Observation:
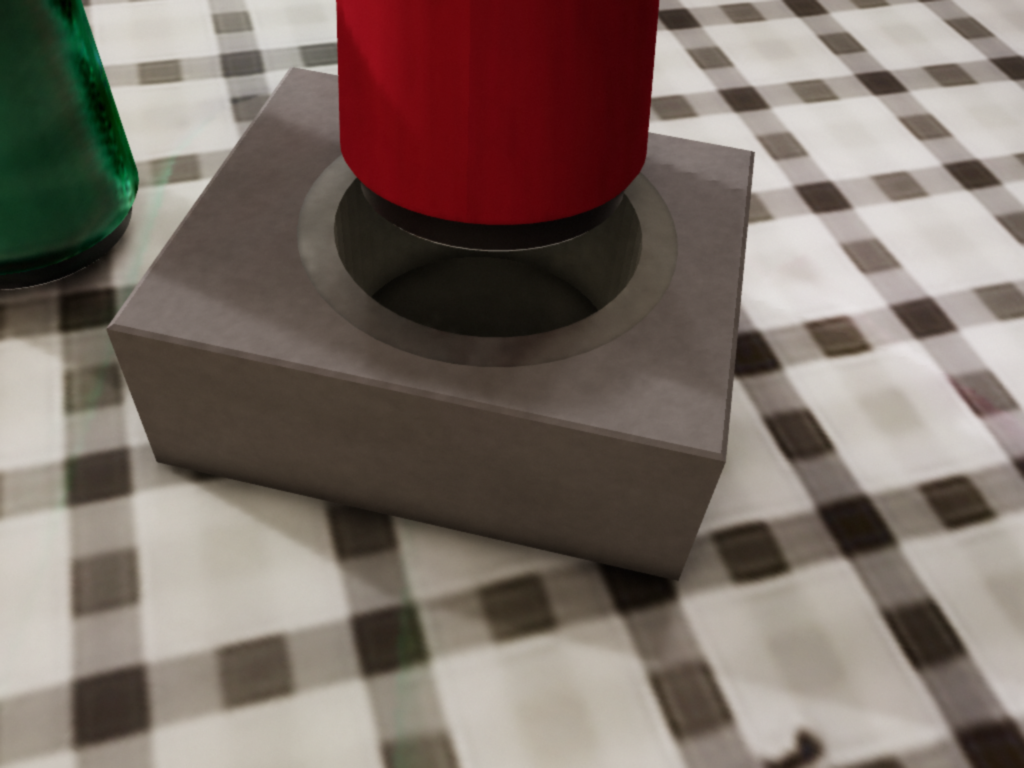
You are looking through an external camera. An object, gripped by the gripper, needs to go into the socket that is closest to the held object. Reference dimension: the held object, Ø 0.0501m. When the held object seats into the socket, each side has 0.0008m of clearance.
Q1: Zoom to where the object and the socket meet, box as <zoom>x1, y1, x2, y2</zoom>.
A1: <zoom>200, 0, 750, 550</zoom>
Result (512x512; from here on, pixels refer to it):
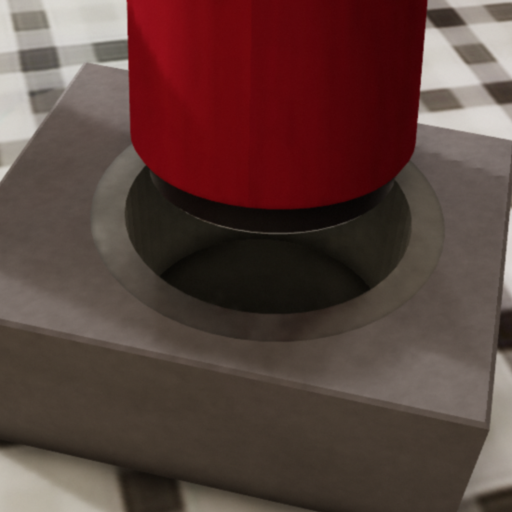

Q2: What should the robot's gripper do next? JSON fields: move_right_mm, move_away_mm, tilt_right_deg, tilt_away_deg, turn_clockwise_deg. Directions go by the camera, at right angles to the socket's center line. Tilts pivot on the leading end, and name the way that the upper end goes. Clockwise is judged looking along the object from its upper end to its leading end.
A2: {"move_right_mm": -0.1, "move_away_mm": -6.8, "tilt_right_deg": 1, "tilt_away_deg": -8, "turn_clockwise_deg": 0}

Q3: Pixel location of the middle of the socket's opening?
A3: (269,209)

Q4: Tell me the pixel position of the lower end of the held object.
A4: (272,168)

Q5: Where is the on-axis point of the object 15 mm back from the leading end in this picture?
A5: (274,91)

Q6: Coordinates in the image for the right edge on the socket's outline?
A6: (411,218)

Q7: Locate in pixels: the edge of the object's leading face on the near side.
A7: (268,237)

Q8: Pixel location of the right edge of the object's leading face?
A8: (394,173)

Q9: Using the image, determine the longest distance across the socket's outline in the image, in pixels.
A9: 286

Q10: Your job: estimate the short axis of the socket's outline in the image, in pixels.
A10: 189

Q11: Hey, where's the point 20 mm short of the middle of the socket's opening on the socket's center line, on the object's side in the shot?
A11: (274,115)

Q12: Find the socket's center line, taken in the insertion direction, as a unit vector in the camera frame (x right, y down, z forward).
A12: [-0.06, 0.65, 0.76]

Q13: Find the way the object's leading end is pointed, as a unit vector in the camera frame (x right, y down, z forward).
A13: [-0.04, 0.75, 0.66]

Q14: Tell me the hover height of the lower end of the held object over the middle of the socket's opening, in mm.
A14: 4

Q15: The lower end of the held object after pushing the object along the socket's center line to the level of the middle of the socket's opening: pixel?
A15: (271,185)
